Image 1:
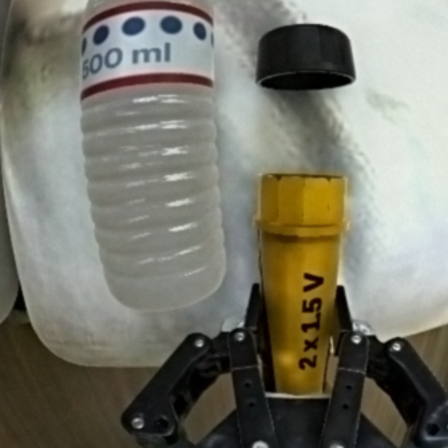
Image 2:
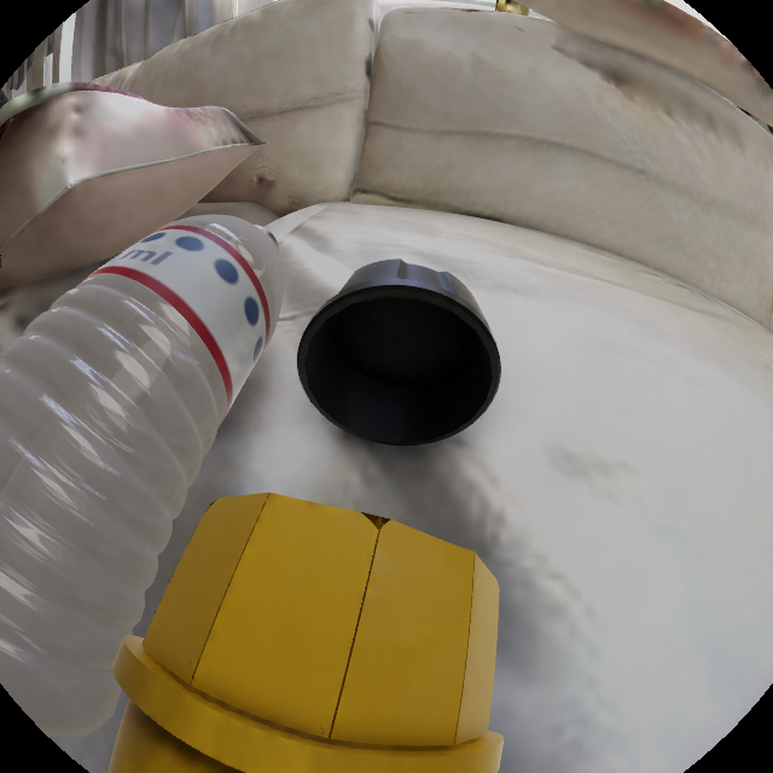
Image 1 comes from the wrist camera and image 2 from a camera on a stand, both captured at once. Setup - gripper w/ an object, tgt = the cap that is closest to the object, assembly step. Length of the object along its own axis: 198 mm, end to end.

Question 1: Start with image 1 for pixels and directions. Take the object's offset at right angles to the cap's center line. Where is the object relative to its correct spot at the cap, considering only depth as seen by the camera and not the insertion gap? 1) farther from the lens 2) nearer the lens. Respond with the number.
2

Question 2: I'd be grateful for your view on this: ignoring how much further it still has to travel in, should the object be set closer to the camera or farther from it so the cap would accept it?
farther

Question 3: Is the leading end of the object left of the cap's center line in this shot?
Yes

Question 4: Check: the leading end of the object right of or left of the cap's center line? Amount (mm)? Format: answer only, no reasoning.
Left, 3.5 mm

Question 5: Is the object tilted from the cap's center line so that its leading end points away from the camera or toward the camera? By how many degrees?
Away, 4°

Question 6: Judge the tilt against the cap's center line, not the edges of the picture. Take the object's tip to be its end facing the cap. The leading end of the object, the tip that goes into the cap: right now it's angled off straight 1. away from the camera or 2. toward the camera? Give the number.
1
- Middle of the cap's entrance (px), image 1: [305, 82]
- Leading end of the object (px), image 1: [302, 175]
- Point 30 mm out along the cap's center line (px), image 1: [308, 138]
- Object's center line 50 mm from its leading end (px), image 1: [299, 268]
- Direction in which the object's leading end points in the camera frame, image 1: [0.03, -0.98, -0.21]
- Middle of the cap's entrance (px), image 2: [397, 382]
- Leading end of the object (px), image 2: [344, 575]
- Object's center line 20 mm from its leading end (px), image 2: [311, 697]
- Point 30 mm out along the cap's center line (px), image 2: [385, 486]
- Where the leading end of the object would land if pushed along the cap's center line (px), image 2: [378, 372]
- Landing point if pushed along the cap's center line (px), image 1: [298, 81]

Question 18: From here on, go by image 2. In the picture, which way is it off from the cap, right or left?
left

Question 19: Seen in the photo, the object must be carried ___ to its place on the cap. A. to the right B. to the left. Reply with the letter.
A
